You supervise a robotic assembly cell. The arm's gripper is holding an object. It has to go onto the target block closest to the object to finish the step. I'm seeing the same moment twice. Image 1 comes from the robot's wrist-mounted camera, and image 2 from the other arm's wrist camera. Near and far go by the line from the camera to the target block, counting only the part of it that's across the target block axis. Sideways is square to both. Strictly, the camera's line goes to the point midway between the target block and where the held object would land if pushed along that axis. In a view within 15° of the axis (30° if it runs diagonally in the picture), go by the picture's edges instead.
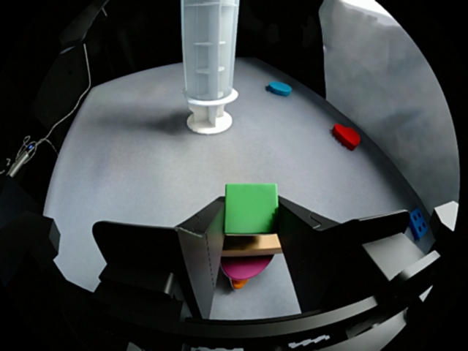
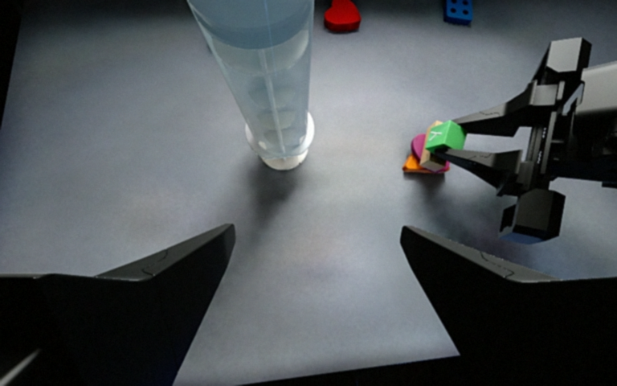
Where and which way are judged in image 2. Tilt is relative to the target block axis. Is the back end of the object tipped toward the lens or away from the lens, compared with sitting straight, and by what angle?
Away from the lens, 7°

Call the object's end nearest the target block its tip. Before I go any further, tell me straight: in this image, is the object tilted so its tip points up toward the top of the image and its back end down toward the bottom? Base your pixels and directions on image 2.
Yes

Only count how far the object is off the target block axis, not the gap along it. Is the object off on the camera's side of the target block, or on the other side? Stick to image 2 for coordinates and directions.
the camera's side

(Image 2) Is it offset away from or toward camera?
Toward
